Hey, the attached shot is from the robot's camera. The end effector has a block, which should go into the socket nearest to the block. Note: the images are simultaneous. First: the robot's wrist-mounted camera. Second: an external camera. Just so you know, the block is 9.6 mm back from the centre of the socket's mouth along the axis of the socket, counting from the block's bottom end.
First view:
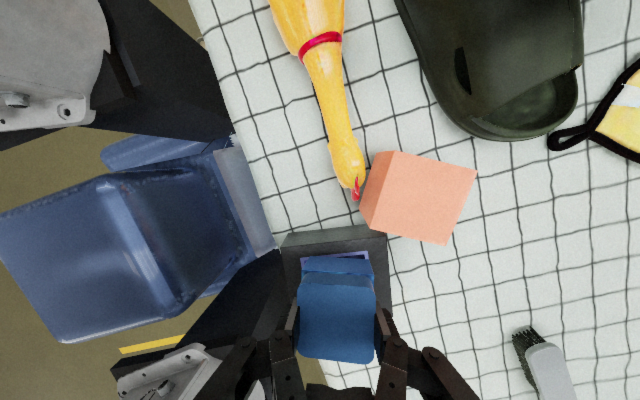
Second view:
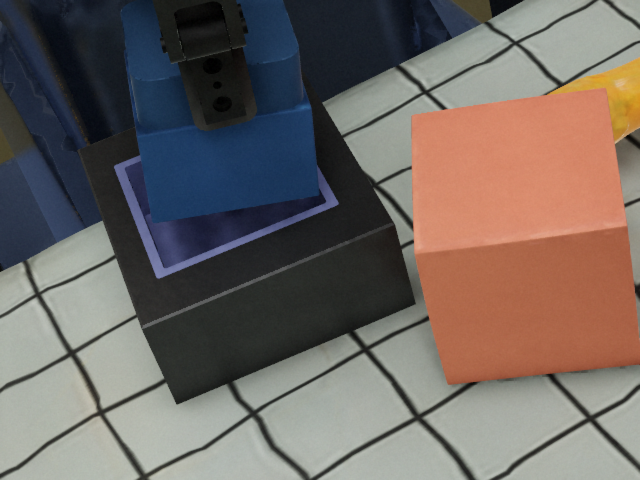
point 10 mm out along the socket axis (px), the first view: [337, 290]
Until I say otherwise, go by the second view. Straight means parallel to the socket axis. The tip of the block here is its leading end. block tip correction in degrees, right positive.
10
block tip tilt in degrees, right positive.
-10
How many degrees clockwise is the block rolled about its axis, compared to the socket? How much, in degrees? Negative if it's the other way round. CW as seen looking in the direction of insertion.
+8
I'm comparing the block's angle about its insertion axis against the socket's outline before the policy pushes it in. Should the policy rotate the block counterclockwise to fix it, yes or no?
Yes.
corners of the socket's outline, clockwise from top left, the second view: [124, 167], [274, 107], [327, 202], [164, 269]
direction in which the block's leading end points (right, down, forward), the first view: [0.14, -0.04, 0.99]
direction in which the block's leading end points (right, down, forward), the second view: [0.07, 0.79, 0.61]
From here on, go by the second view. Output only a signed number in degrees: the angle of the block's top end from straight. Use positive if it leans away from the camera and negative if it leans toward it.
4
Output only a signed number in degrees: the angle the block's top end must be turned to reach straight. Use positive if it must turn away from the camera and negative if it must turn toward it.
-4
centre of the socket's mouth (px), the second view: [221, 184]
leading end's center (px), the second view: [225, 163]
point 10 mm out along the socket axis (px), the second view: [214, 165]
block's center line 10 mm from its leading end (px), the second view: [222, 141]
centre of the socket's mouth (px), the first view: [337, 284]
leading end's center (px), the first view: [338, 286]
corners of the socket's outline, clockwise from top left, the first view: [303, 260], [364, 254], [370, 307], [312, 312]
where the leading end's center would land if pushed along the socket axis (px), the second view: [232, 181]
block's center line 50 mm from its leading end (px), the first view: [335, 316]
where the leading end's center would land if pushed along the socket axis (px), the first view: [337, 281]
